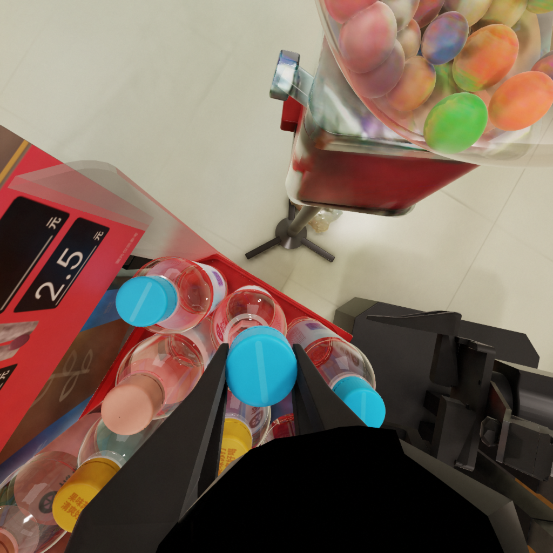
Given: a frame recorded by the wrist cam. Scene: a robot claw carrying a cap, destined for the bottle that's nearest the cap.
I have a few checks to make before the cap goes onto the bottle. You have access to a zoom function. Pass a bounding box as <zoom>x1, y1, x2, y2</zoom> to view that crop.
<zoom>210, 290, 330, 410</zoom>
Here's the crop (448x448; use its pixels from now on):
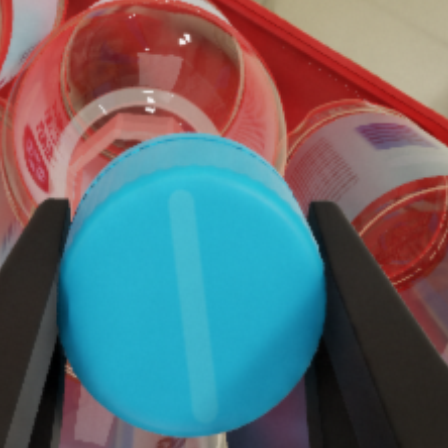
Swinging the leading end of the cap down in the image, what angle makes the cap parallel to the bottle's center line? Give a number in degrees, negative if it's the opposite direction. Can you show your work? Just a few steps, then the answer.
Leading end at (188, 252)
20 mm back along its center line: (193, 304)
If it were straight, that would be at (191, 305)
The difference has a component of 0.3 px up in the image
At about 9.54 px/mm, that's 0.3 / 9.54 = 0.0 mm
Its tail end leans asin(0.0 / 20) = 0° that way
=> 0
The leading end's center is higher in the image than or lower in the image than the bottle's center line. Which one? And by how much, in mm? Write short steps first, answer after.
Leading end at (188, 252), bottle at (137, 203)
Gap along the axis ≈ 36.5 mm
Pushed straight on, it lands at (183, 187)
Its miss has a component of 14.6 px up in the image
Scale that way ≈ 6.36 px/mm
Offset = 14.6 / 6.36 = 2.3 mm
=> higher, 2.3 mm
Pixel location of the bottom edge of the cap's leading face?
(188, 372)
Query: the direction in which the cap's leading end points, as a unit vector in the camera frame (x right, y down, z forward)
[-0.08, 0.01, 1.00]
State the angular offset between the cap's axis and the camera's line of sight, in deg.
16 degrees
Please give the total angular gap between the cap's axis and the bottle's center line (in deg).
0 degrees
